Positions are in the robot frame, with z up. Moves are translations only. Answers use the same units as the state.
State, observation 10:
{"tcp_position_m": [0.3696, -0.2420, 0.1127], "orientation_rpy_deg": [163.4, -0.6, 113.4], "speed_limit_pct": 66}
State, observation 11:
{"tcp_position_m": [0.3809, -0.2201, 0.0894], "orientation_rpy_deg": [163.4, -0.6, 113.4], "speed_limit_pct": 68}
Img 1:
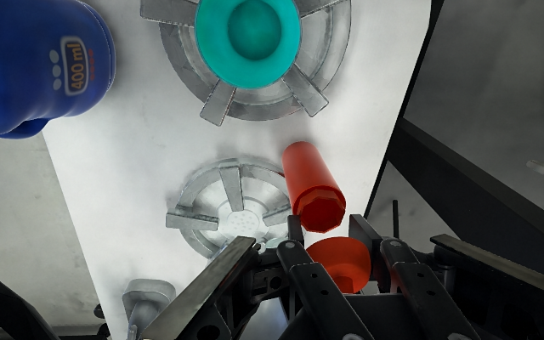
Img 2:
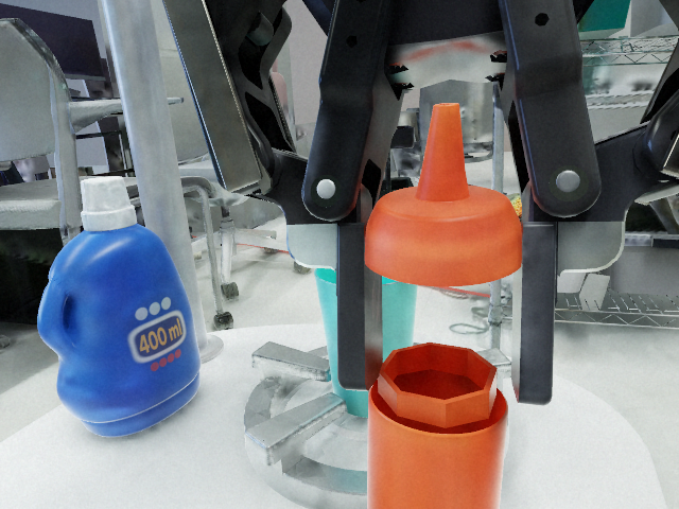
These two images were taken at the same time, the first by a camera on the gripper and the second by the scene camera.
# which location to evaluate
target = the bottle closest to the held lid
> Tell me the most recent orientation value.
[163.4, -0.6, 113.4]

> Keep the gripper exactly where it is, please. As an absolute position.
[0.3809, -0.2201, 0.0894]

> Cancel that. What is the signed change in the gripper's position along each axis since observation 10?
[0.0113, 0.0219, -0.0233]
